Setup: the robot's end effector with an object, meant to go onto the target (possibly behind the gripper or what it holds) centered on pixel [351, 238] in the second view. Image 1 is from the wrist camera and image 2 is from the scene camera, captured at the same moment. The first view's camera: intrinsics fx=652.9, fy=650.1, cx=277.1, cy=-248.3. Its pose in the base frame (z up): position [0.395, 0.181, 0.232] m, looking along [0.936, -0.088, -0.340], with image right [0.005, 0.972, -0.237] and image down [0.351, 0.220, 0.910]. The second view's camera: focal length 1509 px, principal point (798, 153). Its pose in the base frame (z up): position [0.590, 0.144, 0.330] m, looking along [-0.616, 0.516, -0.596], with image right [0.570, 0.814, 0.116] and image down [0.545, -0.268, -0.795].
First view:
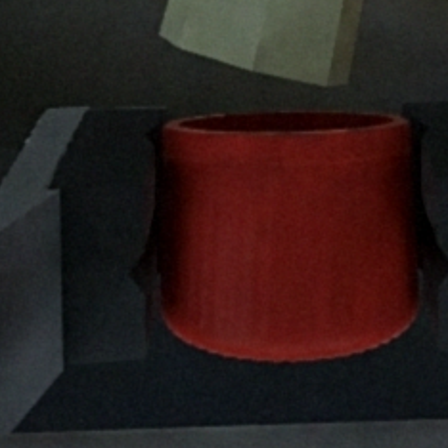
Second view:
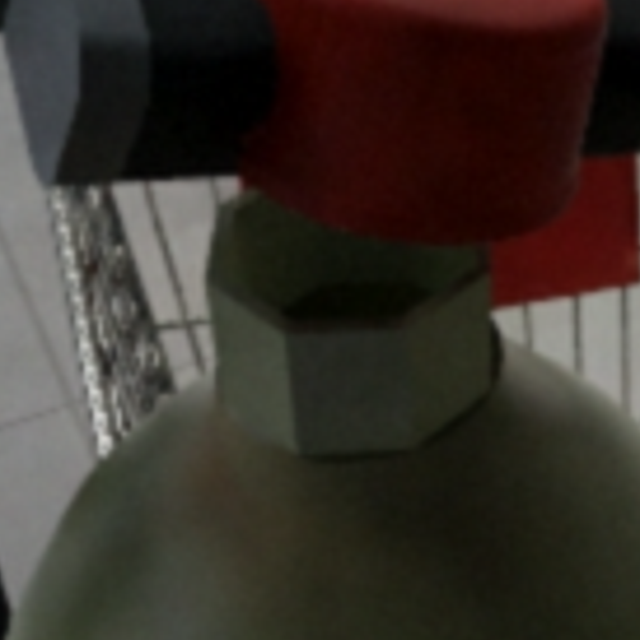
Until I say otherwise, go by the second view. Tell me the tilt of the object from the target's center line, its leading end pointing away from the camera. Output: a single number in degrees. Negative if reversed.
-10
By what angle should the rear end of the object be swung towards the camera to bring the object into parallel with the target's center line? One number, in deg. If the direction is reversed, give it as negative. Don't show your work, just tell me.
10
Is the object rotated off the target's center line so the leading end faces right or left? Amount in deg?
12 deg left
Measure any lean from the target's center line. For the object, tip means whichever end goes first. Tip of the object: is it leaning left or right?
Left.
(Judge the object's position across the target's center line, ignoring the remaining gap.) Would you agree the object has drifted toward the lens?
No
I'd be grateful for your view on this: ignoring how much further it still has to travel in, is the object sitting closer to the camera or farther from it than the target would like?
farther
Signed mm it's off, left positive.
-5 mm
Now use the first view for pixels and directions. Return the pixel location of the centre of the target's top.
(251, 59)
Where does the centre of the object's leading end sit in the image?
(285, 120)
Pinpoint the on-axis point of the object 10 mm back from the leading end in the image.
(288, 216)
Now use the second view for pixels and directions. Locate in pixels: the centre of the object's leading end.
(403, 156)
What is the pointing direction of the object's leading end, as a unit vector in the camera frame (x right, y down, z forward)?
[-0.28, 0.88, 0.39]
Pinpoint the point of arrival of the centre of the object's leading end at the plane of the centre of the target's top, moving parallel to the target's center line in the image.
(406, 205)
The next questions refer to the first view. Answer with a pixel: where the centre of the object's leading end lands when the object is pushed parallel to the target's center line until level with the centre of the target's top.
(296, 72)
